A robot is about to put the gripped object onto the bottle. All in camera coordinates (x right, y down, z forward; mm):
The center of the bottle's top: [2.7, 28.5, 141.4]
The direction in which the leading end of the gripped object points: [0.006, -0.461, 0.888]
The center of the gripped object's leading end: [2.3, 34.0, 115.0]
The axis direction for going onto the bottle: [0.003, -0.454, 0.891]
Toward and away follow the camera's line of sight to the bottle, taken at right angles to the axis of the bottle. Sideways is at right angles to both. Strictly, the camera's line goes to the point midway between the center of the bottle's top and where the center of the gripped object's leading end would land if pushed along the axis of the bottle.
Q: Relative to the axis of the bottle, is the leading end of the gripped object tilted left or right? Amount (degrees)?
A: 0 deg
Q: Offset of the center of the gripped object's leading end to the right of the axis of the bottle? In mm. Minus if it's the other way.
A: 0
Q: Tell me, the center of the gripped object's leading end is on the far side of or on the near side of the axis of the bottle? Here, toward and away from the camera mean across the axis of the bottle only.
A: near side
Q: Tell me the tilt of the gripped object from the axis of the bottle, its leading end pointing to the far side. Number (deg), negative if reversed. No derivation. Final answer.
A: 0
